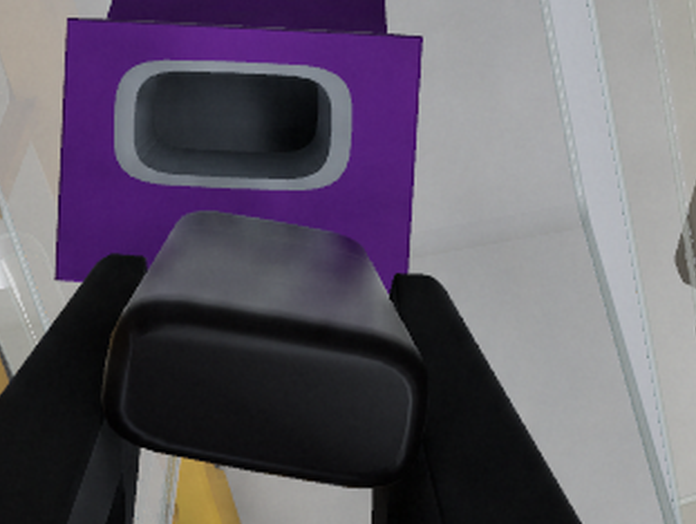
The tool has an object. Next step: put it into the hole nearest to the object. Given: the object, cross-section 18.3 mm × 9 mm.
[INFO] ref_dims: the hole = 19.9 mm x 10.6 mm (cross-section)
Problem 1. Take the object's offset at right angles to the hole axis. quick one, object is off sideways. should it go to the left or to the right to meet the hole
to the left
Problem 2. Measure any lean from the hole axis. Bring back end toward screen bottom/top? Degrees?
Toward screen bottom, 2°
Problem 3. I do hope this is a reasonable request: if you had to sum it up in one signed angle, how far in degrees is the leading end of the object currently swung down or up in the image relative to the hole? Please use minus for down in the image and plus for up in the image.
-2°
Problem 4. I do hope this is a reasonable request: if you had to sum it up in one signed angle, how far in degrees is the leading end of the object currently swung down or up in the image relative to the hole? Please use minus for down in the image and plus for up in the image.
-2°
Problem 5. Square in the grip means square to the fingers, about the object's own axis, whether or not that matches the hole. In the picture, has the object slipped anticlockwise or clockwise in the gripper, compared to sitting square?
clockwise
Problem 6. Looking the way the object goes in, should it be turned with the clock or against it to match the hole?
Against it
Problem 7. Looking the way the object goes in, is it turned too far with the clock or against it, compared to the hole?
With it
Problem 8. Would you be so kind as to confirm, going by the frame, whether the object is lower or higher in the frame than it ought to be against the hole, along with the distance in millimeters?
Lower, 12 mm
